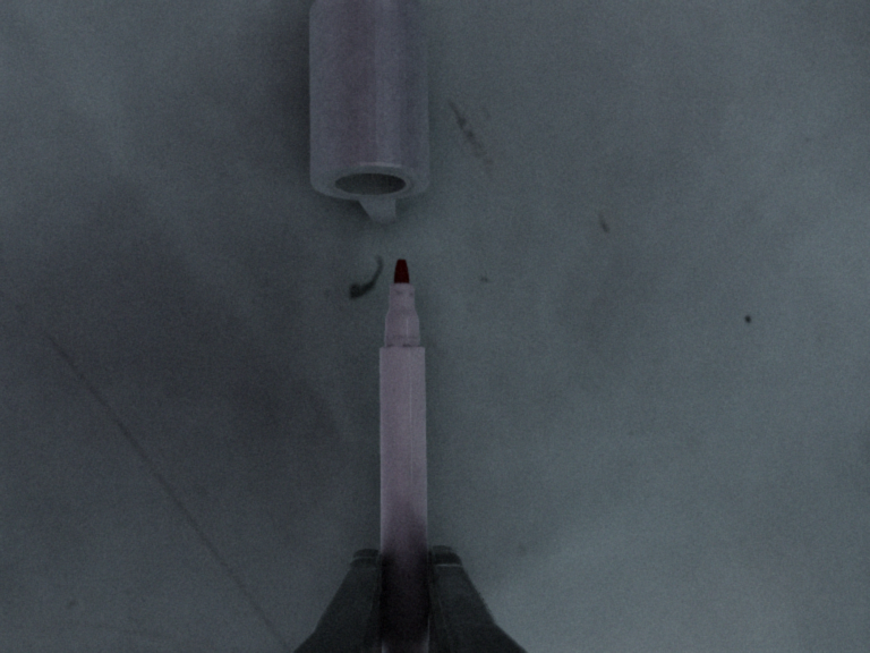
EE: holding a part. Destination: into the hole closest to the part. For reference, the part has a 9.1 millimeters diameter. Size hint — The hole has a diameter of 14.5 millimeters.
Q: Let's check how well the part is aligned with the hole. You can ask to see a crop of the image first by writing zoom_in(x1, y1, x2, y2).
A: zoom_in(220, 110, 540, 430)
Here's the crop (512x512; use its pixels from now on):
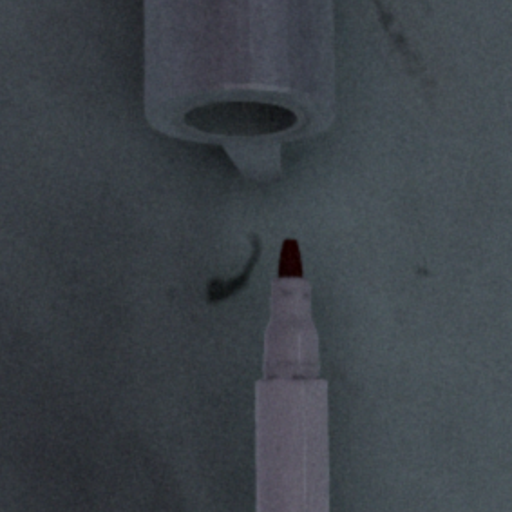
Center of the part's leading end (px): (290, 239)
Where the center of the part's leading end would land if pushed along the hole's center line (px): (288, 124)
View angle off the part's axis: 79°
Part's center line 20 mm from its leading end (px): (291, 394)
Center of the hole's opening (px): (240, 119)
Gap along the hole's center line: 15.1 mm
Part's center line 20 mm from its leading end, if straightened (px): (293, 394)
